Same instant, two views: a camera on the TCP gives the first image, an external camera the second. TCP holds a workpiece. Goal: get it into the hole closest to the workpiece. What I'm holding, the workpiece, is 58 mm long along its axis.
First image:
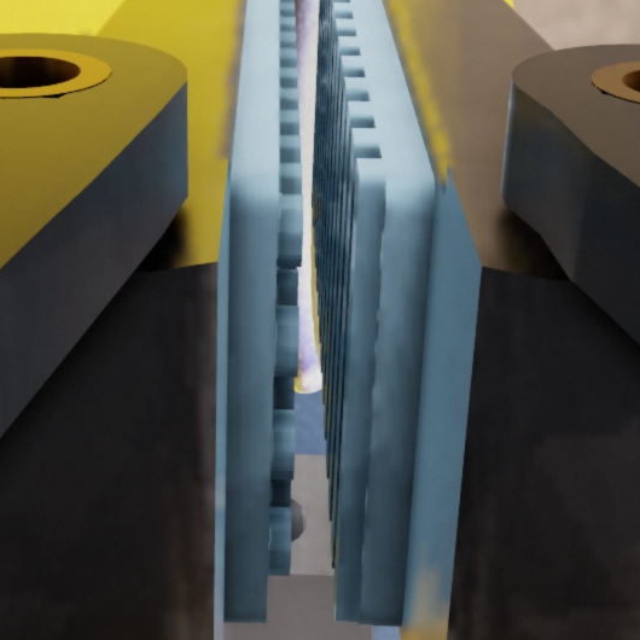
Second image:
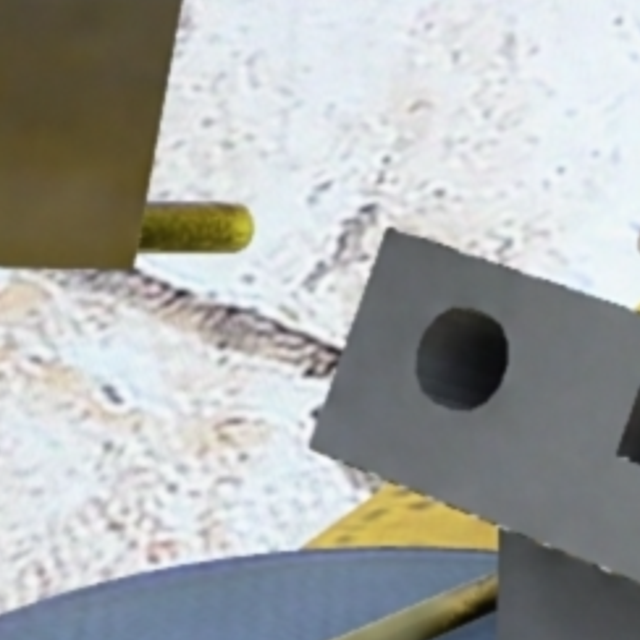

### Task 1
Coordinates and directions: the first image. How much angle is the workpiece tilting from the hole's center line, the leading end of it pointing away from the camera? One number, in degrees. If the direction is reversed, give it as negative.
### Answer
-12
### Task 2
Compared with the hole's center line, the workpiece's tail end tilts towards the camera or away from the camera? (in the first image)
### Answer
away
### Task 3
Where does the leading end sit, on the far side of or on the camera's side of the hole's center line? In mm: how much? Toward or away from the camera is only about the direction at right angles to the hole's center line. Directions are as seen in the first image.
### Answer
camera's side, 4.1 mm
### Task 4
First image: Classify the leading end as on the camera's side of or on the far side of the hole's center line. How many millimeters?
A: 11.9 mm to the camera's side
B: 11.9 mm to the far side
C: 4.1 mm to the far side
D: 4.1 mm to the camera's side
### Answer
D
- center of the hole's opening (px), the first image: (266, 520)
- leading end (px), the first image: (307, 388)
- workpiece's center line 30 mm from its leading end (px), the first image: (303, 57)
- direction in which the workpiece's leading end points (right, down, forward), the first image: [0.04, 0.90, 0.42]
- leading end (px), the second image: (240, 227)
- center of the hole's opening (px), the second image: (461, 358)
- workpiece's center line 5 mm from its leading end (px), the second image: (184, 225)
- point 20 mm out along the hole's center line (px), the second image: (276, 301)
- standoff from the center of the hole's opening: 20.3 mm
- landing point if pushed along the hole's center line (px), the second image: (429, 292)
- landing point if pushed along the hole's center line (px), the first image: (311, 548)
